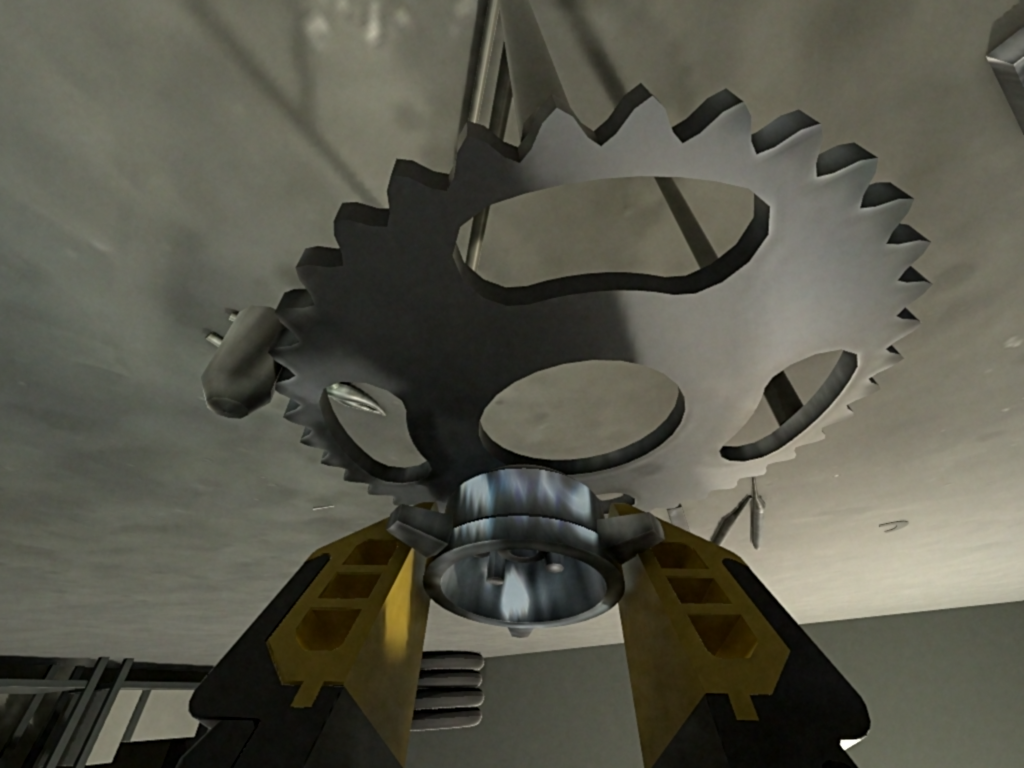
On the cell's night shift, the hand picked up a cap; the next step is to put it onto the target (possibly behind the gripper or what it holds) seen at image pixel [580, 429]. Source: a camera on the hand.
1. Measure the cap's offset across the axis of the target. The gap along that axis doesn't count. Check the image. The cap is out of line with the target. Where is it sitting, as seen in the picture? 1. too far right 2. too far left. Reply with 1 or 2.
2
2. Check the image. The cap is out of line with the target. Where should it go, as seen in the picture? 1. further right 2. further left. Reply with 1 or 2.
1
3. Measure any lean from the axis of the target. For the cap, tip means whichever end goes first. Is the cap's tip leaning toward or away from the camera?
It's leaning away from the camera.
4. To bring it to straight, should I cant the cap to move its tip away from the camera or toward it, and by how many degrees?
Tip toward the camera, 11°
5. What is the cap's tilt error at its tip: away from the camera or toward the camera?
The tip is off by 11° away from the camera.
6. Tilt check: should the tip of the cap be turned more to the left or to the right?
left
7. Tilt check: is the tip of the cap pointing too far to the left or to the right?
right
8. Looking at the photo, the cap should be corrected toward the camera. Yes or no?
Yes
